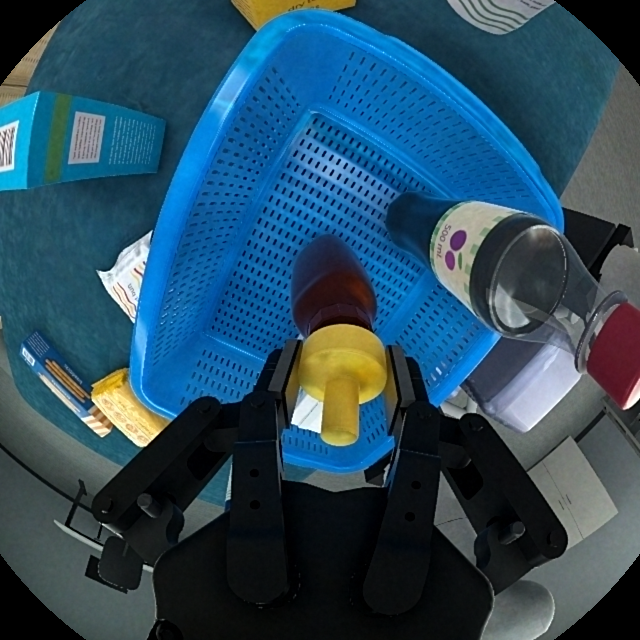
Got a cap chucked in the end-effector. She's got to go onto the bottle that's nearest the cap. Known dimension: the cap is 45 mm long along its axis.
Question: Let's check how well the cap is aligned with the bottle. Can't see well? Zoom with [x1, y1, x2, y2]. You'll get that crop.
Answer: [220, 240, 420, 440]
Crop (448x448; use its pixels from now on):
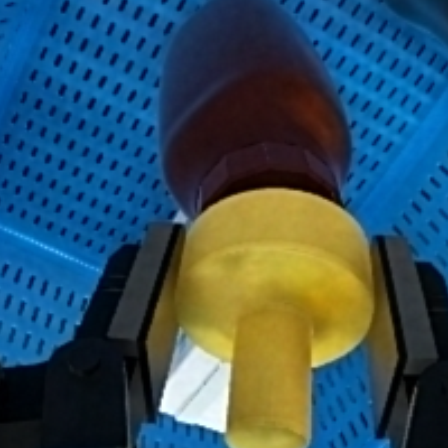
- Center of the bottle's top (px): (273, 230)
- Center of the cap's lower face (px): (276, 259)
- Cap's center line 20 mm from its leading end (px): (273, 333)
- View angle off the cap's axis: 46°
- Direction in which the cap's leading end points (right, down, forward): [0.09, -0.62, 0.78]
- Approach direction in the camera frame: [-0.05, -0.48, 0.87]
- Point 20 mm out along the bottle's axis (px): (284, 286)
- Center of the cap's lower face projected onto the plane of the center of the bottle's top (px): (272, 240)
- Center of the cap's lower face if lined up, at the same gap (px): (277, 249)
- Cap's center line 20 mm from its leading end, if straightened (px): (288, 321)
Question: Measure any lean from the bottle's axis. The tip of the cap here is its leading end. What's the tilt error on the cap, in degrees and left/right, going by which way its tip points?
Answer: 10° right
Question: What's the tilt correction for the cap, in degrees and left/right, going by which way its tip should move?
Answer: 10° left
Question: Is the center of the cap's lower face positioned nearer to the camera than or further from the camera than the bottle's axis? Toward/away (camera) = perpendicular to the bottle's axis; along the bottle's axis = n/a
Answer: Further
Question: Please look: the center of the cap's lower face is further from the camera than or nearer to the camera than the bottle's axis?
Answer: Further
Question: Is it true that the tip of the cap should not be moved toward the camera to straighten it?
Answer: Yes
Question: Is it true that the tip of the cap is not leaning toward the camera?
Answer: No
